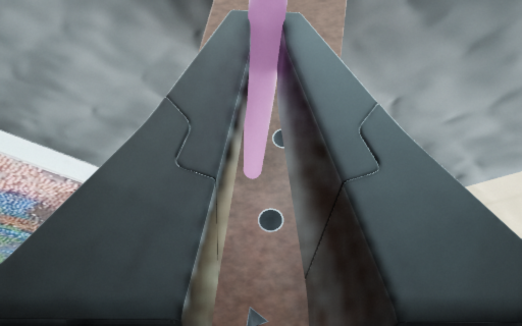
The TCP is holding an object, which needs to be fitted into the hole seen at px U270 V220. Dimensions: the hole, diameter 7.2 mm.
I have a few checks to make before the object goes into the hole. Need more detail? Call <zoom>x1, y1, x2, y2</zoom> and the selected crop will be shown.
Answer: <zoom>180, 90, 360, 270</zoom>
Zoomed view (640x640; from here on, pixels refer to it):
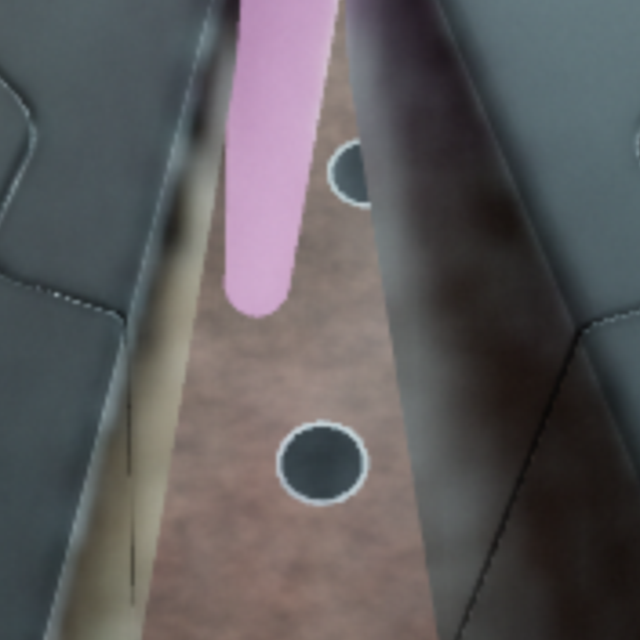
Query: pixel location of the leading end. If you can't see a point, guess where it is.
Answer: [256, 291]
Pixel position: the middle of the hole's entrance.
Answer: [322, 462]
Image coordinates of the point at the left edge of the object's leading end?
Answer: [224, 292]
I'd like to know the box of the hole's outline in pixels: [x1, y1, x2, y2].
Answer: [281, 426, 363, 500]
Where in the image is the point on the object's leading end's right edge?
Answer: [288, 289]
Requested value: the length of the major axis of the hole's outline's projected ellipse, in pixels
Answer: 83 px
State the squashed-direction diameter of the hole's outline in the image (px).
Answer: 74 px
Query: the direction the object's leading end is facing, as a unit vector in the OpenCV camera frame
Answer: [-0.06, 0.49, 0.87]
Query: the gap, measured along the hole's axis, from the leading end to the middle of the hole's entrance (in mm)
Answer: 12.9 mm
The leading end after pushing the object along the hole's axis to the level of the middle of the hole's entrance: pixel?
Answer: [264, 364]
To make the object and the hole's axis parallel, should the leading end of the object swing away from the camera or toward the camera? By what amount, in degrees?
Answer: toward, 2°
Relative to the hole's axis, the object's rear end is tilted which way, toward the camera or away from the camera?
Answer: toward
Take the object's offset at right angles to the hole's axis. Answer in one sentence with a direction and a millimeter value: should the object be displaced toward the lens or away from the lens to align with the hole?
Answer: It should be displaced 10.3 mm toward the lens.
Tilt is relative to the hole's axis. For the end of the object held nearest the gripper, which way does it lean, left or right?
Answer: right
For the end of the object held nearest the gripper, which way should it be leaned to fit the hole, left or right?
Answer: left
